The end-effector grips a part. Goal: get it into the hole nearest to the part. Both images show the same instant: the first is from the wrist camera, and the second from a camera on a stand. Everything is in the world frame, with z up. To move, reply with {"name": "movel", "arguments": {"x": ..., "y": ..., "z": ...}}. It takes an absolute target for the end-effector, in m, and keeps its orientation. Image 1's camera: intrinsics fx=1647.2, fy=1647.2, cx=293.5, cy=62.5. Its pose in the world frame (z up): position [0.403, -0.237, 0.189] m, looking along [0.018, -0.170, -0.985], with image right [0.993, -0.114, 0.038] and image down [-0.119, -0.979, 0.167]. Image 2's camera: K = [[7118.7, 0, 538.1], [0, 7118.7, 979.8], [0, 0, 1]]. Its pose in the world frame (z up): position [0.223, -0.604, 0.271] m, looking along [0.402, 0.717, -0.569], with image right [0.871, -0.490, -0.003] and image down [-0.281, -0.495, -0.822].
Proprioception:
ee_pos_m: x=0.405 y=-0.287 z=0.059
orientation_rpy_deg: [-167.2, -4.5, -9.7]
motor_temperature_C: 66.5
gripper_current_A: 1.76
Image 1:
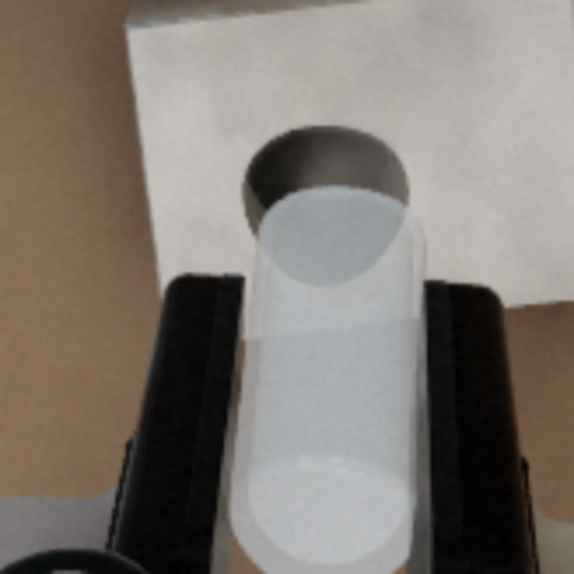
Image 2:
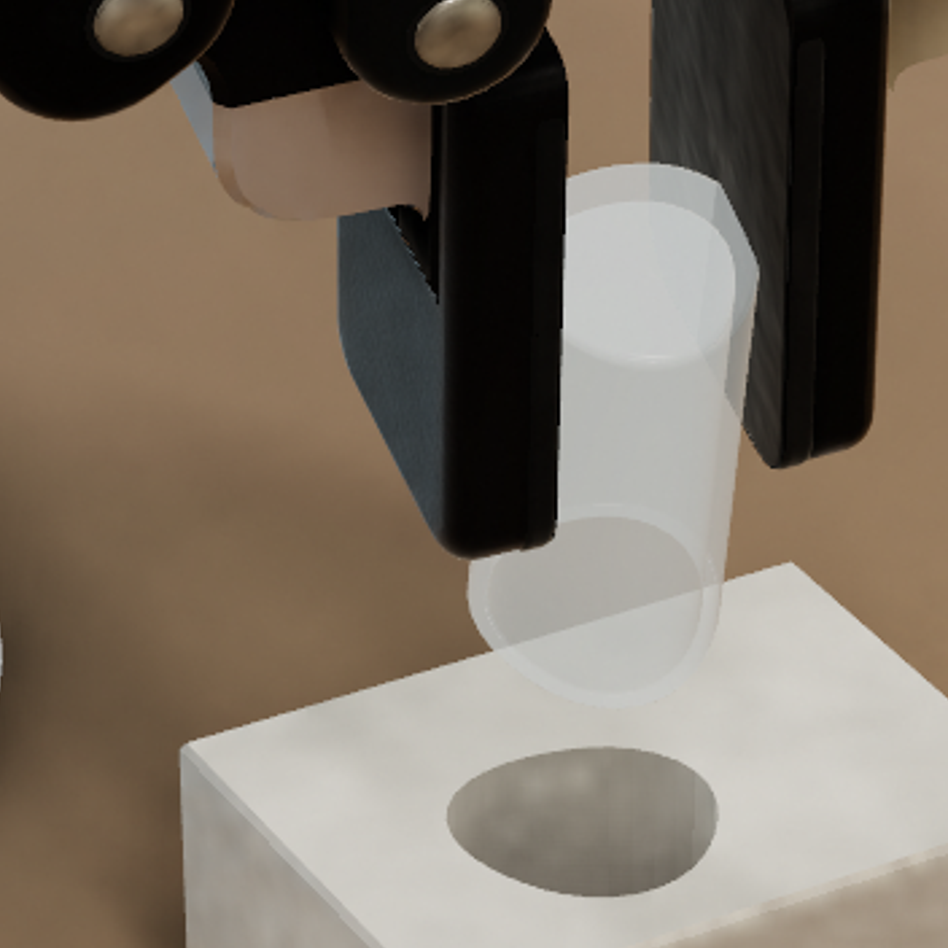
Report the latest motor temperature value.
66.5 C

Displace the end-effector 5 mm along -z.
{"name": "movel", "arguments": {"x": 0.405, "y": -0.287, "z": 0.054}}
